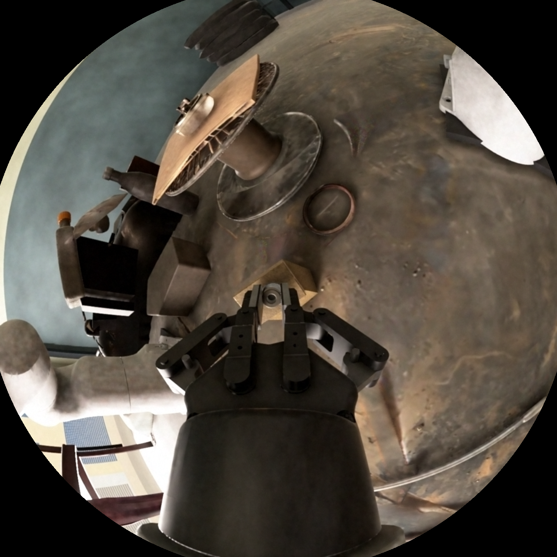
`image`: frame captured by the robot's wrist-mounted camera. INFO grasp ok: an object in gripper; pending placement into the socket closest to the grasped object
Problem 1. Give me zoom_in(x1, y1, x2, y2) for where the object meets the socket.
zoom_in(210, 250, 310, 350)
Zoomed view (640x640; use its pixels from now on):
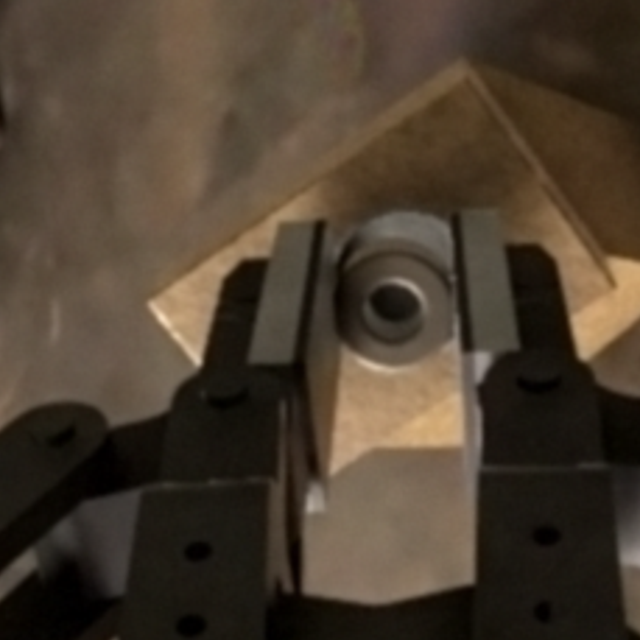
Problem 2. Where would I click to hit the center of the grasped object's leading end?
(395, 295)
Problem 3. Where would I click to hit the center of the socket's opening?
(407, 284)
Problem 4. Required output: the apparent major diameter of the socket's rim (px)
150 px
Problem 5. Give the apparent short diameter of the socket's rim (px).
140 px
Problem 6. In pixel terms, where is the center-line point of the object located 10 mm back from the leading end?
(393, 311)
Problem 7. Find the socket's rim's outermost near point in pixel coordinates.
(412, 212)
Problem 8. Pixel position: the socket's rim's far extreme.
(403, 353)
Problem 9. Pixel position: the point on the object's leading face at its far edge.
(392, 352)
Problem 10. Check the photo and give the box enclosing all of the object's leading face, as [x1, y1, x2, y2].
[336, 236, 455, 352]
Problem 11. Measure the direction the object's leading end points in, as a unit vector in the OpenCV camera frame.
[0.00, -0.13, 0.99]
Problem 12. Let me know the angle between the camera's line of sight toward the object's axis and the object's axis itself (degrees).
13 deg
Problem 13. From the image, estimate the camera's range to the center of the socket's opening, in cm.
18.9 cm
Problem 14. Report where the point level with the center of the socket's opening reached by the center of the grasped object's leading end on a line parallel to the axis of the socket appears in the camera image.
(396, 284)
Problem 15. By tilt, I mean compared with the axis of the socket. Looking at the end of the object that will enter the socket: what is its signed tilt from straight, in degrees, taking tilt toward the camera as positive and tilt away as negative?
-7°
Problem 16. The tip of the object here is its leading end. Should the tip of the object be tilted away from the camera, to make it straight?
No
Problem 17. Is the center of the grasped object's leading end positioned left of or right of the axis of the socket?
Left
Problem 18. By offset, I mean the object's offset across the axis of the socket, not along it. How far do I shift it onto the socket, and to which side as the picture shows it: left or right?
1.6 mm to the right
